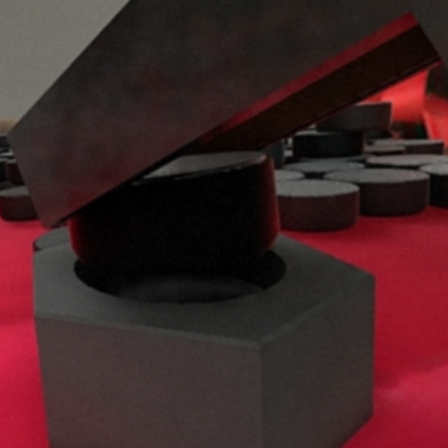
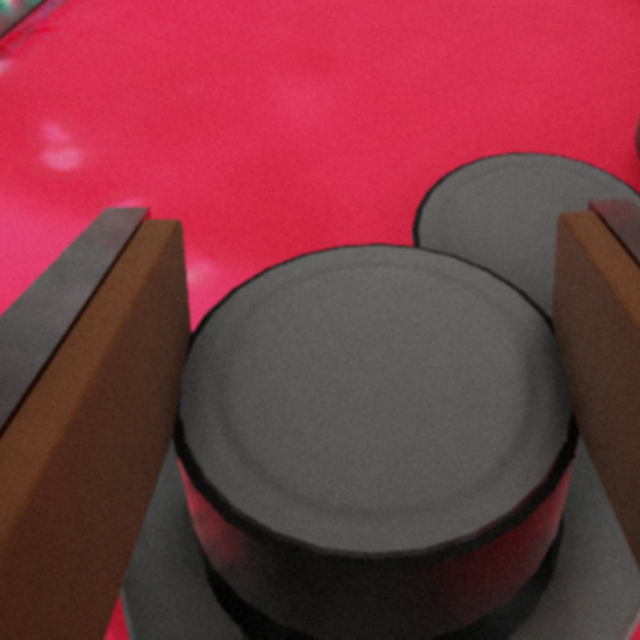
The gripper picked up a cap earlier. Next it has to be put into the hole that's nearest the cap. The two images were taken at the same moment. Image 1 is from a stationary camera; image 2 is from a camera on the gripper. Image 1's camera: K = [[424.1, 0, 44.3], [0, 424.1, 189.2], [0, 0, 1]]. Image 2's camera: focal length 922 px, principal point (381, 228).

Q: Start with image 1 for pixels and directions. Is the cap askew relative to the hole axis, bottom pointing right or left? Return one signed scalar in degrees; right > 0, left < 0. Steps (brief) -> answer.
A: Bottom at (169, 243)
10 mm back along its center line: (162, 188)
If it were straight, that would be at (166, 188)
The difference has a component of 3.8 px left
At about 5.94 px/mm, that's 3.8 / 5.94 = 0.6 mm
Its upper end leans asin(0.6 / 10) = 3° that way, so its bottom points right
Answer: 3
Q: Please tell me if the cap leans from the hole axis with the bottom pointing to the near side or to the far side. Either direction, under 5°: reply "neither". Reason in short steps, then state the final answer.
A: If it were straight, the cap would be seen about 73° from end-on
It's seen about 75° from end-on
Its upper end leans 75 - 73 = 2° to the far side, so its bottom points to the near side
Answer: neither
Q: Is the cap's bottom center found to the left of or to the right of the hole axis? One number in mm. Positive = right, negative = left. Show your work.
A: Bottom at (169, 243), hole at (172, 260)
Gap along the axis ≈ 3.2 mm
Pushed straight in, it lands at (171, 260)
Its miss has a component of 1.5 px left
Scale that way ≈ 5.82 px/mm
Offset = 1.5 / 5.82 = 0.3 mm
Answer: -0.3
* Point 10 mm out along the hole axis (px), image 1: (169, 206)
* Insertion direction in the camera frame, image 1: [0.10, 0.98, 0.16]
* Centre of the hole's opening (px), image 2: (378, 491)
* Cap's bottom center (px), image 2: (376, 472)
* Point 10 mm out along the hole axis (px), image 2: (378, 434)
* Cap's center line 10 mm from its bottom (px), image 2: (376, 404)
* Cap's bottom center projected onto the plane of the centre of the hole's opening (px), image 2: (376, 489)
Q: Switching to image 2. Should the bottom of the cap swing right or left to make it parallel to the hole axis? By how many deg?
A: 0°
